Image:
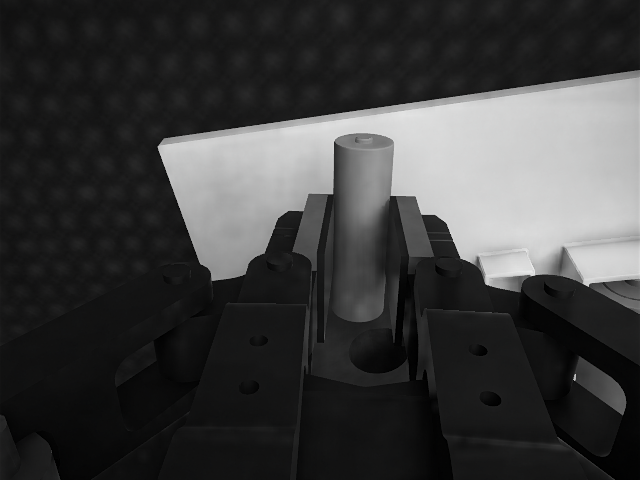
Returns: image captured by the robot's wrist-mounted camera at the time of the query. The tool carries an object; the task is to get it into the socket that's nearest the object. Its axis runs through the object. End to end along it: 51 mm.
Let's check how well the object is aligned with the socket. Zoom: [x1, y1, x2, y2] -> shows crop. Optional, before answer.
[230, 140, 530, 440]
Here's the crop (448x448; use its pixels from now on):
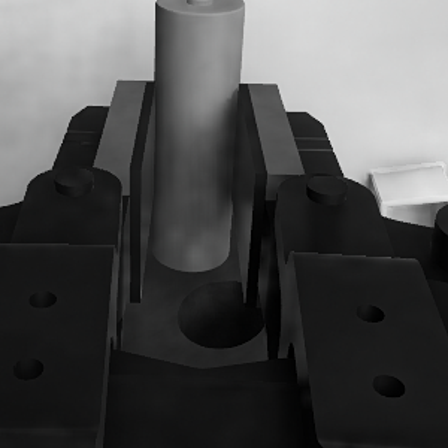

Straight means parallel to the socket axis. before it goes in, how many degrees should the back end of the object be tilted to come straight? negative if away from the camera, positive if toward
+7°

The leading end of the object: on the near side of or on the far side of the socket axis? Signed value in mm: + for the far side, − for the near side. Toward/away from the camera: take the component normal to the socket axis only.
7.4

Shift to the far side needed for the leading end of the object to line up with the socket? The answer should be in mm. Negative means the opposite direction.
-7.4

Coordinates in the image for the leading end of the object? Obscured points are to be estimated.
[190, 252]

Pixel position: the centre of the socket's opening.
[222, 313]

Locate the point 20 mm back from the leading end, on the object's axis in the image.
[193, 160]

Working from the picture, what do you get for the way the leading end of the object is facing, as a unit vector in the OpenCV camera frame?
[0.00, 0.90, 0.44]

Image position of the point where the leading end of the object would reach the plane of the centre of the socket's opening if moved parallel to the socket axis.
[197, 289]

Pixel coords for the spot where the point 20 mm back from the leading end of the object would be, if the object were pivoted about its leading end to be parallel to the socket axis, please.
[175, 169]
